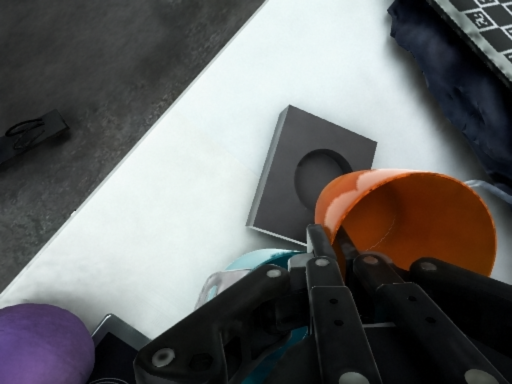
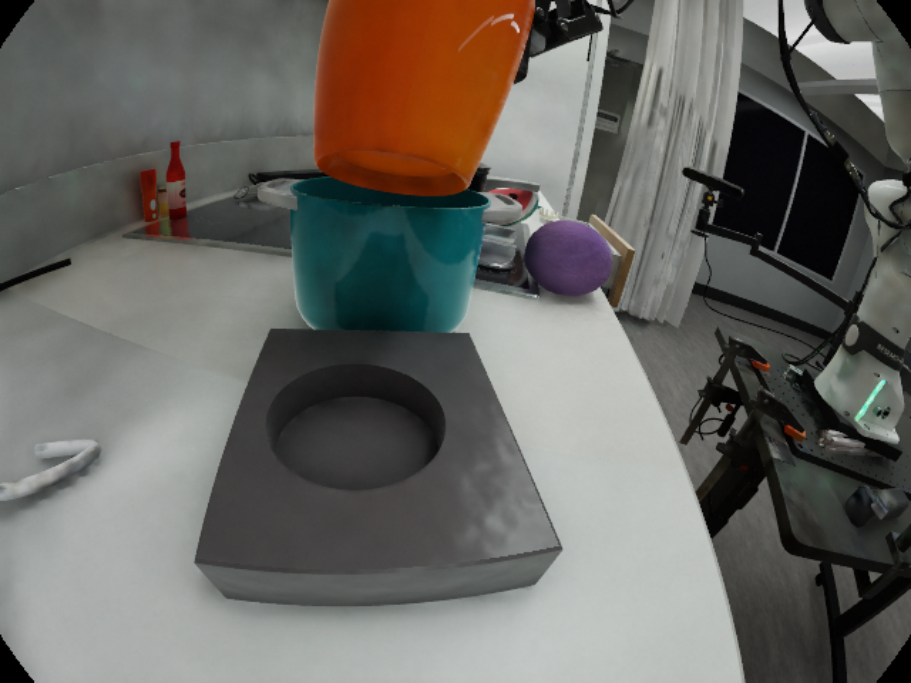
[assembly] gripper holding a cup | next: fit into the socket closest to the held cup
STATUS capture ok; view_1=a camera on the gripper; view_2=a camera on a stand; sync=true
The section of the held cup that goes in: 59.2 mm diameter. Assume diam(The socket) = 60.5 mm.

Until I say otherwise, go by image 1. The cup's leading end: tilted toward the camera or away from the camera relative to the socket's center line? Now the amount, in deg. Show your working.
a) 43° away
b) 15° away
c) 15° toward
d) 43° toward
Leading end at [352, 210]
50 mm back along its center line: [385, 236]
If it were straight, that would be at [404, 206]
The difference has a component of 20.2 px toward the camera
At about 1.6 px/mm, that's 20.2 / 1.6 = 12.6 mm
Its back end leans asin(12.6 / 50) = 15° that way, so its leading end points away from the camera
Final answer: b
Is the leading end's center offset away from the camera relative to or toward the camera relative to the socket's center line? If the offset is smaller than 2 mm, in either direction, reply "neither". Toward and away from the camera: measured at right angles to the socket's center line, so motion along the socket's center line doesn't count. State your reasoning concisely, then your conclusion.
Image 1: leading end at [352, 210], socket at [325, 181]
Image 2: leading end at [391, 176], socket at [355, 416]
Let g be the gap along the axis, d the offset away from image 1's camera, and s the offset downward in image 1
s ≈ 25.2 mm
In image 1 it looks 12.2 mm out along the axis: 0.48 g + 0.87 d - 0.07 s = 12.2
In image 2 it looks 74.8 mm out along the axis: 0.73 g - 0.3 d + 0.61 s = 74.8
Solving: g = 71.7 mm, d = -23.5 mm
Final answer: Toward
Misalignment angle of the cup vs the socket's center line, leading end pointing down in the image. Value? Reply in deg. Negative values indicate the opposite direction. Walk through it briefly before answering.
Leading end at [352, 210]
50 mm back along its center line: [385, 236]
If it were straight, that would be at [404, 206]
The difference has a component of 26.0 px down in the image
At about 1.91 px/mm, that's 26.0 / 1.91 = 13.6 mm
Its back end leans asin(13.6 / 50) = 16° that way, so its leading end points up in the image
Final answer: -16
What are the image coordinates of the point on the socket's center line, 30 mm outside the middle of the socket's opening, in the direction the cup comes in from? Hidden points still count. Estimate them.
[343, 177]
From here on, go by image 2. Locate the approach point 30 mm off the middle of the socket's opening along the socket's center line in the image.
[354, 338]
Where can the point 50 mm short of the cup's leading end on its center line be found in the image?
[418, 53]
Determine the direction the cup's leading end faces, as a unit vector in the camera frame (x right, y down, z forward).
[-0.16, 0.98, 0.15]
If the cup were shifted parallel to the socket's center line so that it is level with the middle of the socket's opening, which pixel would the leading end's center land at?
[378, 360]
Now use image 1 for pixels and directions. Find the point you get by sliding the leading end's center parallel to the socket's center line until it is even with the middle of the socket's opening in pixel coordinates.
[307, 214]
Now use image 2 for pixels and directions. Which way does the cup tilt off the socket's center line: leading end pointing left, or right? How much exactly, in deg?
Left, 5°
